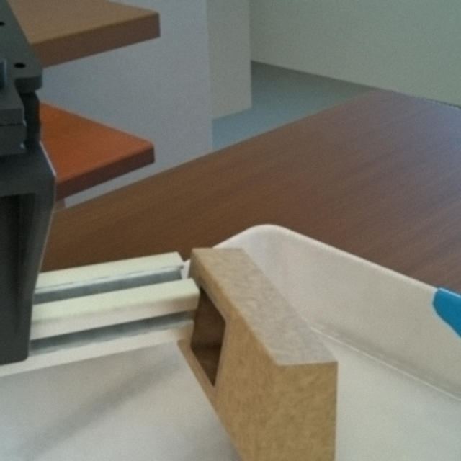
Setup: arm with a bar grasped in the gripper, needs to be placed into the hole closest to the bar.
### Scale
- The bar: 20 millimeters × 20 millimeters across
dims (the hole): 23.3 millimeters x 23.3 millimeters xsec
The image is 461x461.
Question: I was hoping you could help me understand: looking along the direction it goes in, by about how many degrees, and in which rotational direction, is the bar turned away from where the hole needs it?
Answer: 13° clockwise

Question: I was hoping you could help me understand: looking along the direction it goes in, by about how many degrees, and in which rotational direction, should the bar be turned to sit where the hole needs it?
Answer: 13° counterclockwise

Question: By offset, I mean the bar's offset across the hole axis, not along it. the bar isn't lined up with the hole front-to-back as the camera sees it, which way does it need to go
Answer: forward, toward the camera

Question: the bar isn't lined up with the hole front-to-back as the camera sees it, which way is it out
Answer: back, away from the camera

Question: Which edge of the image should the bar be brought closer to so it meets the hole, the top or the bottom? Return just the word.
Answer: bottom

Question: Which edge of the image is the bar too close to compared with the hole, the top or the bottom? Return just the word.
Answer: top

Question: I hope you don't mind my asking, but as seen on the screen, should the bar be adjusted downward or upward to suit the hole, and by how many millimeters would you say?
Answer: Downward, 12.9 mm

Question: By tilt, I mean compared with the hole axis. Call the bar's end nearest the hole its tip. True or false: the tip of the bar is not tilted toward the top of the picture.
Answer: False

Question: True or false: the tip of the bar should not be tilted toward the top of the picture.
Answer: True
